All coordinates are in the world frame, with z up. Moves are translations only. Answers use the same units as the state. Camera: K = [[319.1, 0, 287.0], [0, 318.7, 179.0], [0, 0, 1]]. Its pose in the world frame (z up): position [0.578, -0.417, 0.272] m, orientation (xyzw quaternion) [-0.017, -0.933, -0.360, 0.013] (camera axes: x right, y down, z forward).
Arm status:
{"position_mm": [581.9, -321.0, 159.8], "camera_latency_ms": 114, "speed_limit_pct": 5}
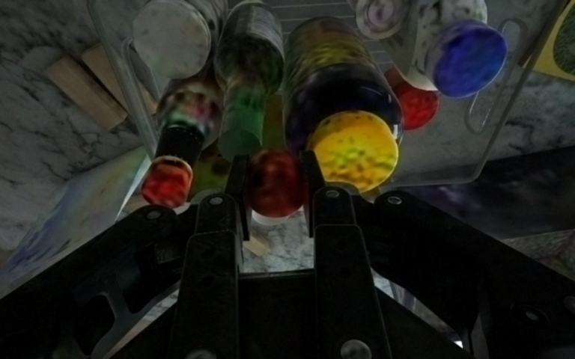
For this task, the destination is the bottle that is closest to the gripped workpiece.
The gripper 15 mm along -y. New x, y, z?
[581.9, -336.0, 159.8]

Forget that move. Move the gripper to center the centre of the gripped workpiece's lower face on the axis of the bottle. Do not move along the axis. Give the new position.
[598.7, -322.9, 159.8]
